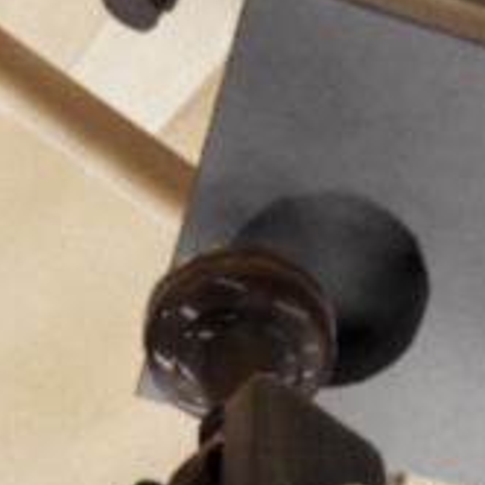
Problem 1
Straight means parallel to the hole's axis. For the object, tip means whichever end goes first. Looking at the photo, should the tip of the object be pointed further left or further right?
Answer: It should be pointed further right.
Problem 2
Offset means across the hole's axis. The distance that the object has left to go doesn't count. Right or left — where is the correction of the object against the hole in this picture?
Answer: Right
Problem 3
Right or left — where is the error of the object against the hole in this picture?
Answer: Left
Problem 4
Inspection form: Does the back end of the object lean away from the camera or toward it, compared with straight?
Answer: The back end leans 10° away from the camera.
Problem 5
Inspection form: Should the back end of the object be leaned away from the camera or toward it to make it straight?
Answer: The back end should be leaned 10° toward the camera.
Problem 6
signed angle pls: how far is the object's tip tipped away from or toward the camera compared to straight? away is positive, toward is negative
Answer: -10°
